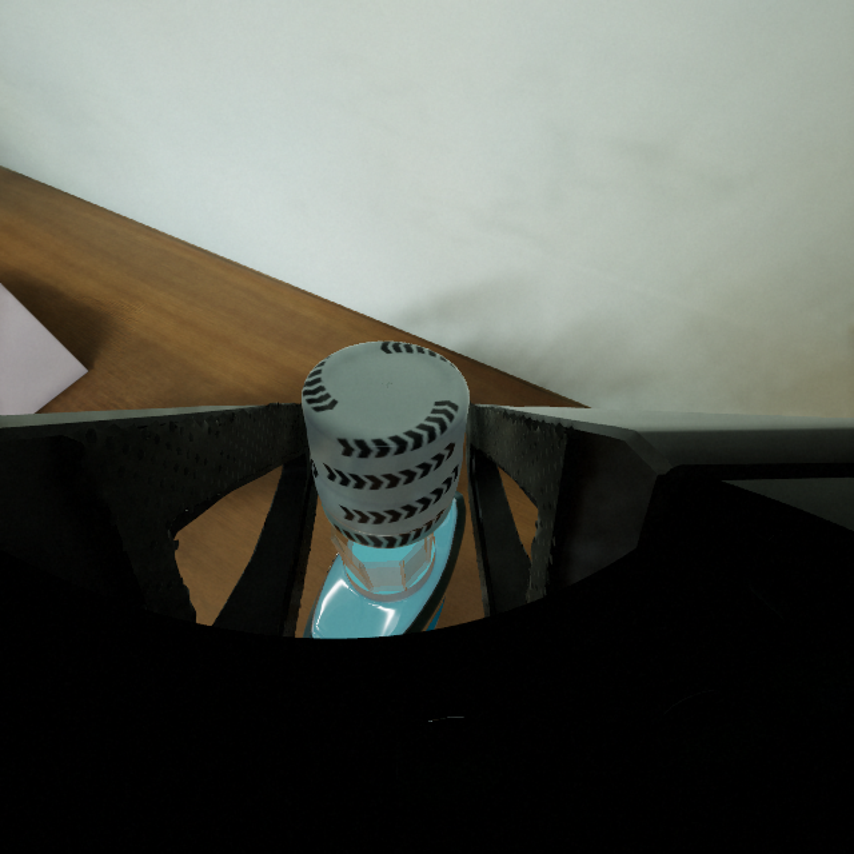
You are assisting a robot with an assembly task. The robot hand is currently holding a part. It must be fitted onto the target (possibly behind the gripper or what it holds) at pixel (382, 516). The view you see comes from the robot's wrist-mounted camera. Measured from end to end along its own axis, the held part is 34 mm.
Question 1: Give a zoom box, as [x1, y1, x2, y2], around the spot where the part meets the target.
[240, 330, 520, 610]
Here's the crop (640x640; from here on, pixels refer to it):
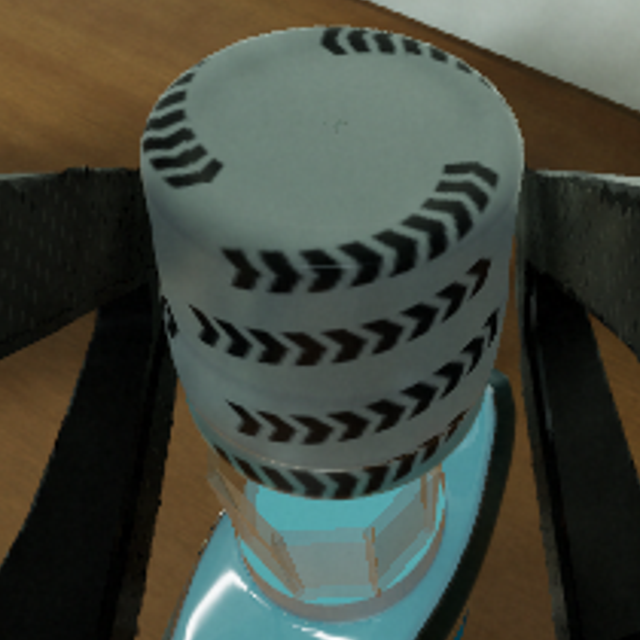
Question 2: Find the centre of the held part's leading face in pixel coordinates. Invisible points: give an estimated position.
(338,365)
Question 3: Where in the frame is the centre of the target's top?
(324,426)
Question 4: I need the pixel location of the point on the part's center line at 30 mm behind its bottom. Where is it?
(335,158)
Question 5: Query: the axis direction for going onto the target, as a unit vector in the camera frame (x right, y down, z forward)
[-0.02, 0.58, 0.81]
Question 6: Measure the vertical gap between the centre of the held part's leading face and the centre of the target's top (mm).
4 mm
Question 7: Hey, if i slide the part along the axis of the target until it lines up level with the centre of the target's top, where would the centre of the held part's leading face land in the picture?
(340,379)
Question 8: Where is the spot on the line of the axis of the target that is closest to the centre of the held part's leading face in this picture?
(322,413)
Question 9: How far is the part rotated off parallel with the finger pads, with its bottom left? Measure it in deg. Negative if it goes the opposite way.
1
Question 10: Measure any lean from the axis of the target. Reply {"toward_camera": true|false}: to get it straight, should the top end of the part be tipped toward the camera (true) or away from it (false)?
{"toward_camera": true}
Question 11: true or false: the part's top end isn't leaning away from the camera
false
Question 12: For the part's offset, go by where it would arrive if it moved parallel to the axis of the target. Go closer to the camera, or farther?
Closer.
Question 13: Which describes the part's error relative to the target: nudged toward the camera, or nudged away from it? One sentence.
It's nudged away from the camera.
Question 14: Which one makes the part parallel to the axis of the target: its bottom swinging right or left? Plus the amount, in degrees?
right, 5°
